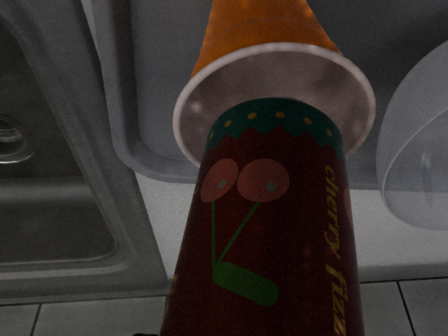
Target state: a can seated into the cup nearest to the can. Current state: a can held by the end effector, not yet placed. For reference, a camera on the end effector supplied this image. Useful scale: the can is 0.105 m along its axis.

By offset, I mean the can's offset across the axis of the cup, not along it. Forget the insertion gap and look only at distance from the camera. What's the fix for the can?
Move it away from the camera.
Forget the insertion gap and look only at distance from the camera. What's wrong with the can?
Too close to the camera.
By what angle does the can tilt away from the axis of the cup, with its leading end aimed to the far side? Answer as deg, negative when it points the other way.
2.7
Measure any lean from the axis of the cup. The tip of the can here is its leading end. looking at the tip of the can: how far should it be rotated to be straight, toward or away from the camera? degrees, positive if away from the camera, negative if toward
-2.7°
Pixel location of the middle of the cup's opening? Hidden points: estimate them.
(275, 129)
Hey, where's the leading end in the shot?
(275, 135)
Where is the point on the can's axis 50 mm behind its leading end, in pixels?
(268, 241)
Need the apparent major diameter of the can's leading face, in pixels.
109 px
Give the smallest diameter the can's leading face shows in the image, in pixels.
75 px
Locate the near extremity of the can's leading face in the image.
(270, 93)
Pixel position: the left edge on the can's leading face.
(223, 137)
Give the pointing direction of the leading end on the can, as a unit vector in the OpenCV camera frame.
[0.08, -0.71, 0.70]
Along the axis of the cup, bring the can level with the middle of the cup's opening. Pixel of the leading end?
(274, 123)
